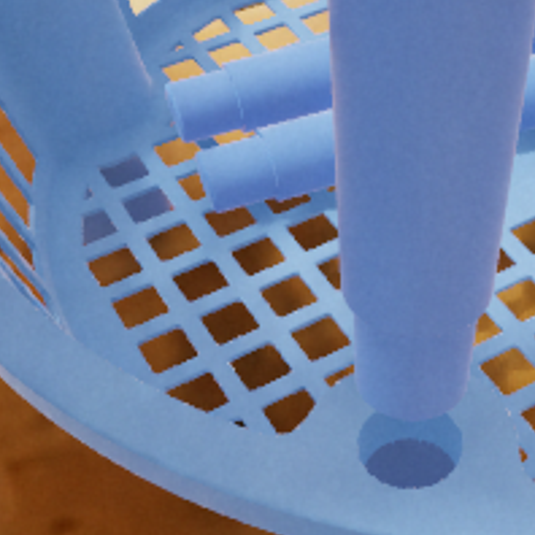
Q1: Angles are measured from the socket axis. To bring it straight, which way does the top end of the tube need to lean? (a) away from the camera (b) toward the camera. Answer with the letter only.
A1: b
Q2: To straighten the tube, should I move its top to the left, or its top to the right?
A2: Top to the left
